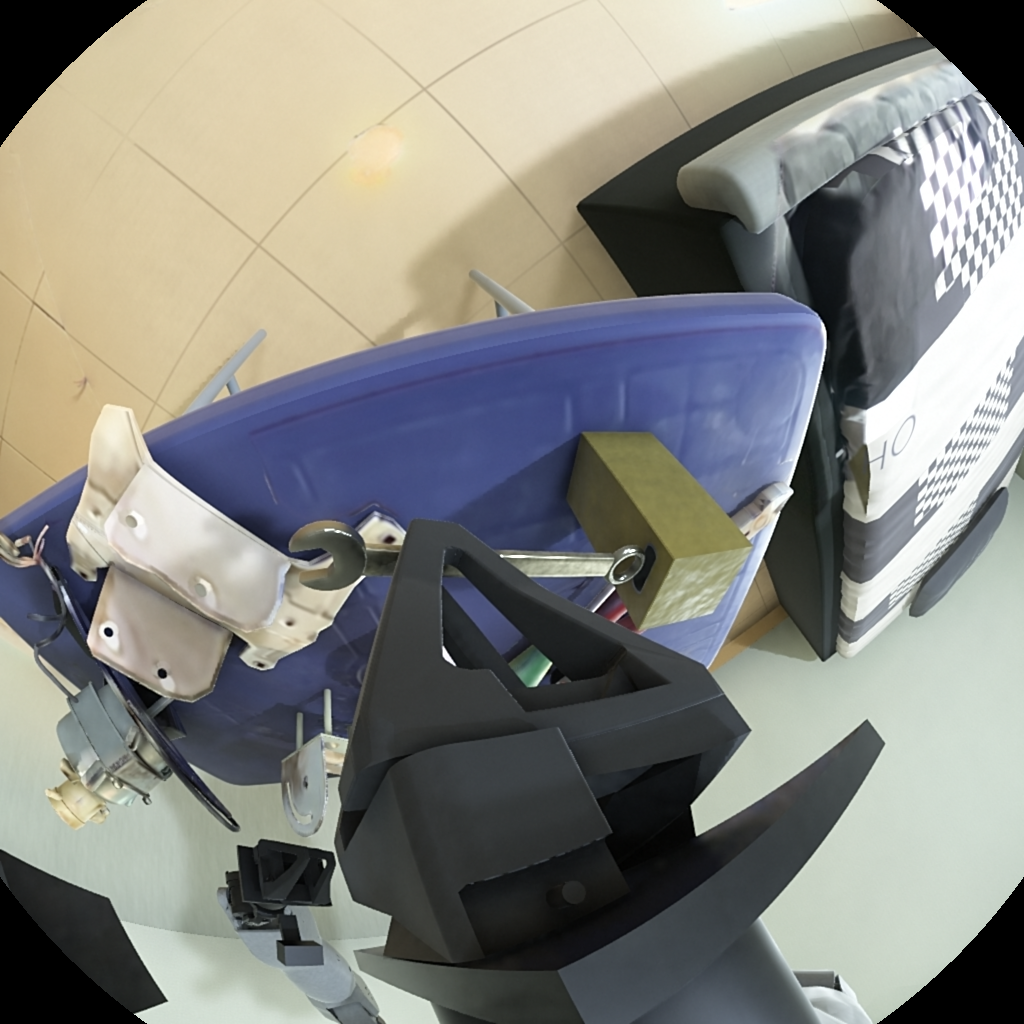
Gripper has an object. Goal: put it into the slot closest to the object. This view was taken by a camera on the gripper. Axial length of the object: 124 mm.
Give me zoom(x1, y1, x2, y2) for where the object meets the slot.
zoom(510, 500, 720, 710)
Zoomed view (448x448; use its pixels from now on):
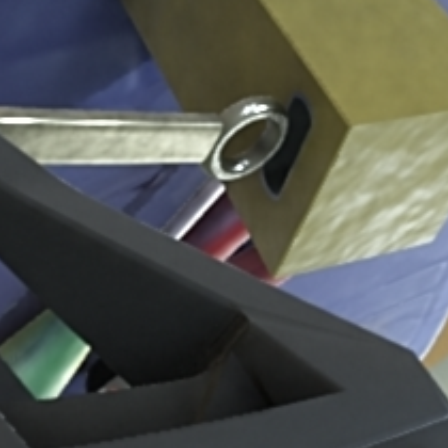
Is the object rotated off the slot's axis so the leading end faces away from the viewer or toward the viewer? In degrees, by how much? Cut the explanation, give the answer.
Away, 15°
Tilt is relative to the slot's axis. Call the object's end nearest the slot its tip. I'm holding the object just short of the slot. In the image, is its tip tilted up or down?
Down
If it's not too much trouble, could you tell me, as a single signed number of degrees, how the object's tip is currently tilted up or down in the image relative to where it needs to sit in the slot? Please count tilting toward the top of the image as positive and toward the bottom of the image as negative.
-5°
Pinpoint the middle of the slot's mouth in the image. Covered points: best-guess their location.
(285, 146)
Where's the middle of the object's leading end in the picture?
(279, 138)
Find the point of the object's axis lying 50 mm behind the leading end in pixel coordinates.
(45, 138)
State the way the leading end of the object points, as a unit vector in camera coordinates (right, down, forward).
[0.87, 0.07, 0.48]
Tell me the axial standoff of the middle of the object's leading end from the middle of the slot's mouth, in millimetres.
1 mm
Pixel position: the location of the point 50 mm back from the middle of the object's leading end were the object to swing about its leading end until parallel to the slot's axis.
(15, 172)
